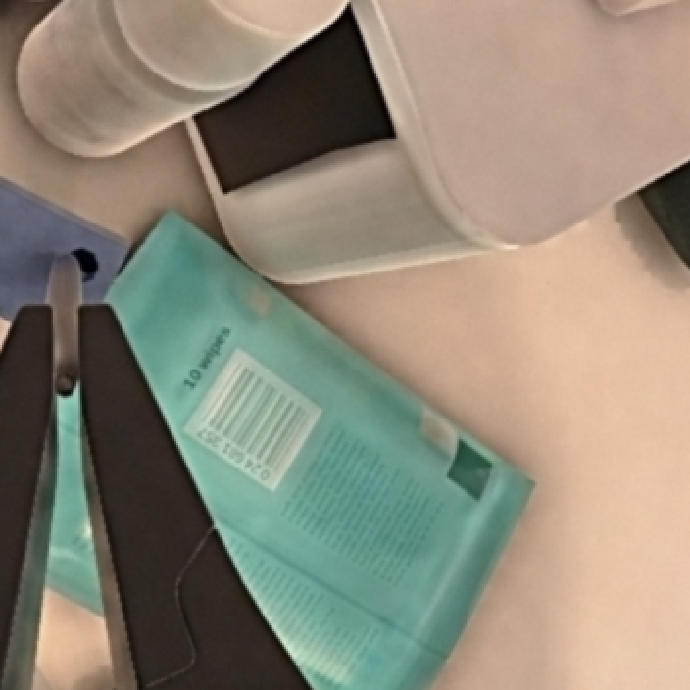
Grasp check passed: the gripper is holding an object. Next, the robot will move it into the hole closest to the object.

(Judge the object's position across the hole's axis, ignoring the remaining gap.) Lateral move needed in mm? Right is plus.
2.9 mm
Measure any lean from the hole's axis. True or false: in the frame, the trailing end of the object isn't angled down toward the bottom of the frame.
False
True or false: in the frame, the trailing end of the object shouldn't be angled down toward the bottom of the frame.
True
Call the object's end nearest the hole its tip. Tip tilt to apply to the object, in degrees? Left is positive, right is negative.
-4°
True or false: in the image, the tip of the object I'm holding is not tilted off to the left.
False
